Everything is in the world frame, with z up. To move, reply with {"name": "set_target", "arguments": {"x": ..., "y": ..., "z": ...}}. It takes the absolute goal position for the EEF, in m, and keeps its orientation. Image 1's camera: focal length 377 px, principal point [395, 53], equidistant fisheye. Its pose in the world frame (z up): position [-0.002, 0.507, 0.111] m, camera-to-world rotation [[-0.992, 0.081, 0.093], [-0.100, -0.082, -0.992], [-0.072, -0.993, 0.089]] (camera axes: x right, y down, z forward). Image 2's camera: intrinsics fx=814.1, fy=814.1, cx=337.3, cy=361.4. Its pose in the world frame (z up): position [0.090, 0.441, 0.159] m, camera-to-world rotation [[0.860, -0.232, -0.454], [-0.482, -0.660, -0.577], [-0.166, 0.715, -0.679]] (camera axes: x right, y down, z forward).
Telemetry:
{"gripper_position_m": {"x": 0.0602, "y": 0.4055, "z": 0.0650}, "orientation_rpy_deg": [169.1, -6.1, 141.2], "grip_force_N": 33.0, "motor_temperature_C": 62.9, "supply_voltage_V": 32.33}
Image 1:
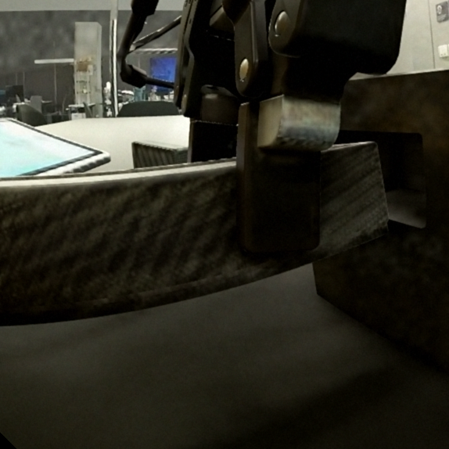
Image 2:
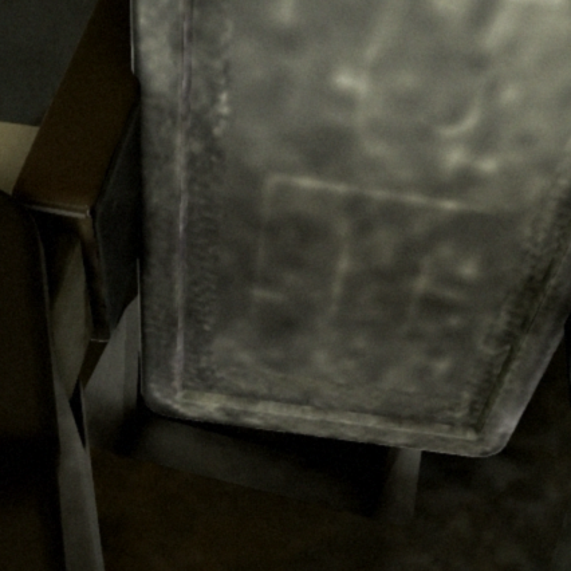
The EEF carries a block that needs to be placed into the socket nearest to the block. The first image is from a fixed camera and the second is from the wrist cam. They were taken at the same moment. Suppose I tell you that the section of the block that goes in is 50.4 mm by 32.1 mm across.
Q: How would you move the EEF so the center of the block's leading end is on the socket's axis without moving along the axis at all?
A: {"name": "set_target", "arguments": {"x": 0.0540, "y": 0.4110, "z": 0.0683}}
